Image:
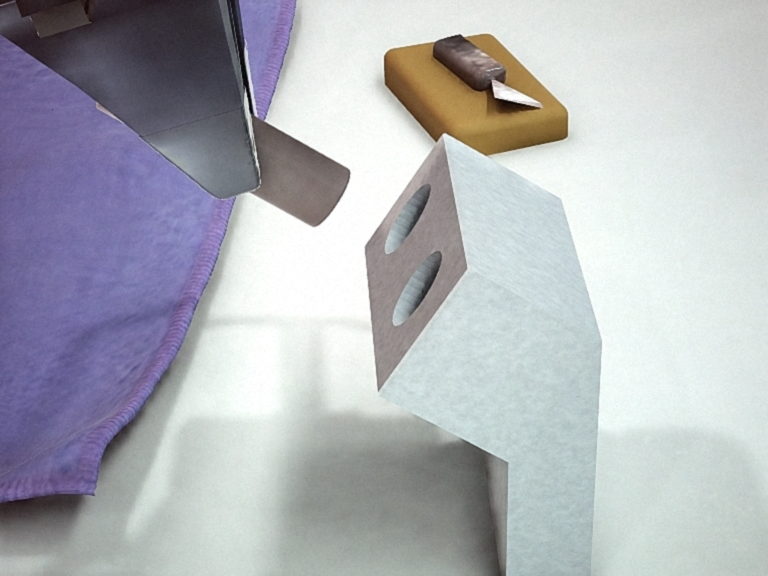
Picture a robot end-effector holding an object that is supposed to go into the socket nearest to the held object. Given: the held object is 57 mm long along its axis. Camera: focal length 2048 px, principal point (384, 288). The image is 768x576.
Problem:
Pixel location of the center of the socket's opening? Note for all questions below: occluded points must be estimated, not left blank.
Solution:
(407, 218)
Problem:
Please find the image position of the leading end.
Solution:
(332, 199)
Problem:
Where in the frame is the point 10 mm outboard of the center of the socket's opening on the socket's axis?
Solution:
(370, 198)
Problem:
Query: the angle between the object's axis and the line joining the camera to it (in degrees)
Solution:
74°
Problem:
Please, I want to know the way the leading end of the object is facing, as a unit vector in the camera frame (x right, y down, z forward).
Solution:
[0.84, 0.45, 0.32]
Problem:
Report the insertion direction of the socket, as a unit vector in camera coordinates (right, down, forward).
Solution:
[0.84, 0.45, 0.29]
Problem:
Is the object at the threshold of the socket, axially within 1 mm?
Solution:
no
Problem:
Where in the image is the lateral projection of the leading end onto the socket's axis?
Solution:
(340, 182)
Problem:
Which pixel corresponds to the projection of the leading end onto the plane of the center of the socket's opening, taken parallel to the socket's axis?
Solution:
(399, 235)
